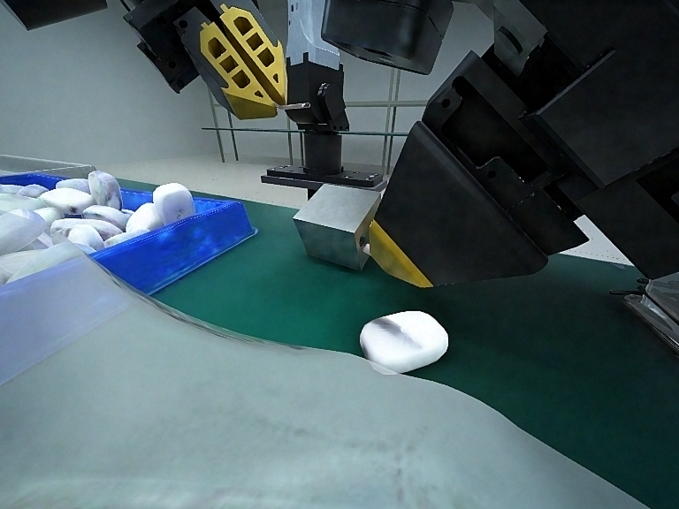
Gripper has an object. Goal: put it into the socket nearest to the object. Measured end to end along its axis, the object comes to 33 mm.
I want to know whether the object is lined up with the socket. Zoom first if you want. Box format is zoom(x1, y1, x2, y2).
zoom(330, 200, 430, 300)
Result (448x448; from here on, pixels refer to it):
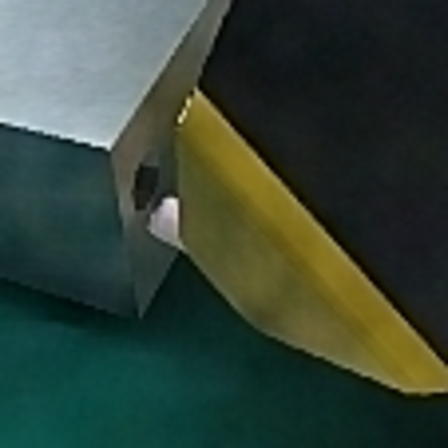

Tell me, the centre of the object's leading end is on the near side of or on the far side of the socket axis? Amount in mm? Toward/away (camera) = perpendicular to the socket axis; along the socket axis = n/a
Near side, 1.6 mm

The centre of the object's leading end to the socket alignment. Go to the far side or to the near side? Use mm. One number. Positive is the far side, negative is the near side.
1.6

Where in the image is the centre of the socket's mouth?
[146, 180]

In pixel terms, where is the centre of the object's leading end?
[158, 213]

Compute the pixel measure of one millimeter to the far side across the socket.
2.7

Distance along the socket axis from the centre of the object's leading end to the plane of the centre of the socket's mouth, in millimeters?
3.4 mm

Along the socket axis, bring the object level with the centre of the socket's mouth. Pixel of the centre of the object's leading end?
[134, 206]
